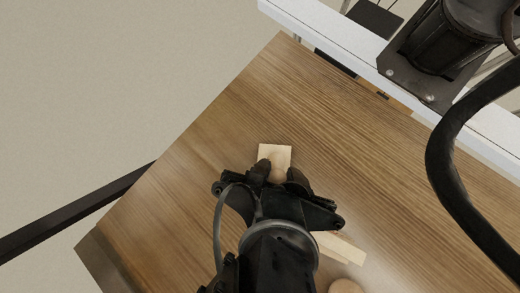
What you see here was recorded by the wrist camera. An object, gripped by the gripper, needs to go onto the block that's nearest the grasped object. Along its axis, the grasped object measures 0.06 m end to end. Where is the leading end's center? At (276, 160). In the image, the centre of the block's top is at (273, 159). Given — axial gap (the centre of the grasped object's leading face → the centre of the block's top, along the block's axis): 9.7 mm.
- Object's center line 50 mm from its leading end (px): (276, 177)
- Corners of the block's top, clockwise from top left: (258, 143), (291, 145), (289, 177), (255, 174)
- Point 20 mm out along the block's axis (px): (273, 158)
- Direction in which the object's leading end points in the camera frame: [0.09, -0.27, 0.96]
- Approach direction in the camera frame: [0.10, 0.20, 0.97]
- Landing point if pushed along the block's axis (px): (276, 161)
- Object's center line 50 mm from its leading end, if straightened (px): (276, 154)

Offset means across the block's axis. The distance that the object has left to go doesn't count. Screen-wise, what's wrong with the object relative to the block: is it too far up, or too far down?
It's too far down on the screen.

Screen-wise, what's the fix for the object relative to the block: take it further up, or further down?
Take it further up on the screen.

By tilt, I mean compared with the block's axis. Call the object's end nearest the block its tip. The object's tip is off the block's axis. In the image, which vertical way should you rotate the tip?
Down

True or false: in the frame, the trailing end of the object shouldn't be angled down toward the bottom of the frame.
True
